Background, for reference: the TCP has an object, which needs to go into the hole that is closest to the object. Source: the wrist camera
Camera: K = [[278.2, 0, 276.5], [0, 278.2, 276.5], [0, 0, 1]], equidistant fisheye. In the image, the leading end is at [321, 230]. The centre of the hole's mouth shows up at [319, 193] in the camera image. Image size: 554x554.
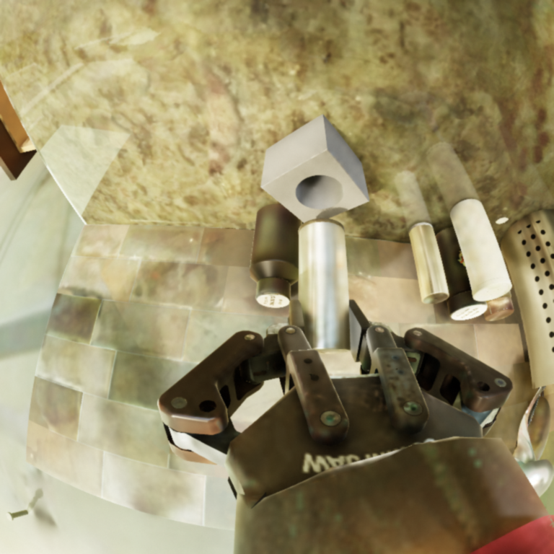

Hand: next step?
Swing the object's rear end 7° towards the camera, pivoting on its leading end. Move the object 1.50 cm towards the camera. Then guide it straight in.

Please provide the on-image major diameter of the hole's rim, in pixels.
48

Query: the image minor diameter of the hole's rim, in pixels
34

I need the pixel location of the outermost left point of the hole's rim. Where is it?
[295, 194]

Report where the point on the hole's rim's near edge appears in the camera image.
[318, 175]

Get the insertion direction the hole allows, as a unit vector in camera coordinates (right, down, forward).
[0.06, -0.89, 0.46]

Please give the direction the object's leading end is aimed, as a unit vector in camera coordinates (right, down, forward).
[0.03, -0.93, 0.36]

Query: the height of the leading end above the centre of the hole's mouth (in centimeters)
2.05

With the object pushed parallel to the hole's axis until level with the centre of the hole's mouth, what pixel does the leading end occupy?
[320, 207]

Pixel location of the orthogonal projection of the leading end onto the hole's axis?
[320, 216]
